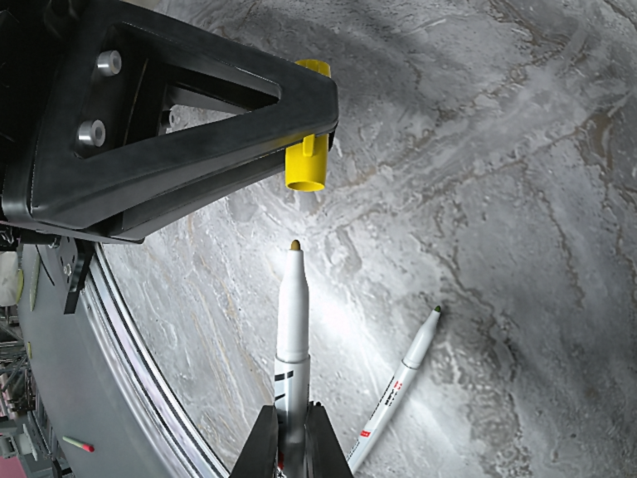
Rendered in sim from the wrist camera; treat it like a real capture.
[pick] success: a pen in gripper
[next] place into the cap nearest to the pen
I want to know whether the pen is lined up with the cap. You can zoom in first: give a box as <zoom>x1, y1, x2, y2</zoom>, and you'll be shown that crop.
<zoom>210, 140, 420, 350</zoom>
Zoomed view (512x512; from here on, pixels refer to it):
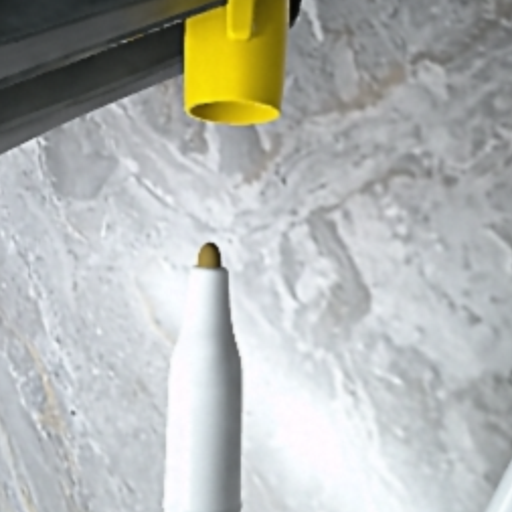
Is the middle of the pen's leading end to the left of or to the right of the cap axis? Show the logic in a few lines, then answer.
Leading end at [210, 241], cap at [233, 113]
Gap along the axis ≈ 15.0 mm
Pushed straight in, it lands at [216, 104]
Its miss has a component of 17.0 px to the left
Scale that way ≈ 9.01 px/mm
Offset = 17.0 / 9.01 = 1.9 mm
Answer: left
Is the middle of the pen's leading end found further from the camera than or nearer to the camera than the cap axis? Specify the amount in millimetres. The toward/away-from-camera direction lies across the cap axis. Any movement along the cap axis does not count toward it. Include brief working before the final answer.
Leading end at [210, 241], cap at [233, 113]
Gap along the axis ≈ 15.0 mm
Pushed straight in, it lands at [216, 104]
Its miss has a component of 7.6 px nearer to the camera
Scale that way ≈ 2.33 px/mm
Offset = 7.6 / 2.33 = 3.3 mm
Answer: nearer, 3.3 mm
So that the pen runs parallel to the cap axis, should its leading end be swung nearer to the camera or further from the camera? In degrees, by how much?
further, 9°
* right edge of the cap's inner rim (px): [275, 115]
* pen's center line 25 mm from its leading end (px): [203, 466]
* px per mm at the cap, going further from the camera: 2.3
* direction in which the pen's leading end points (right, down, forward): [0.04, -1.00, -0.06]
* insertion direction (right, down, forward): [0.03, -0.99, 0.10]
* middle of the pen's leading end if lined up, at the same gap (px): [227, 245]
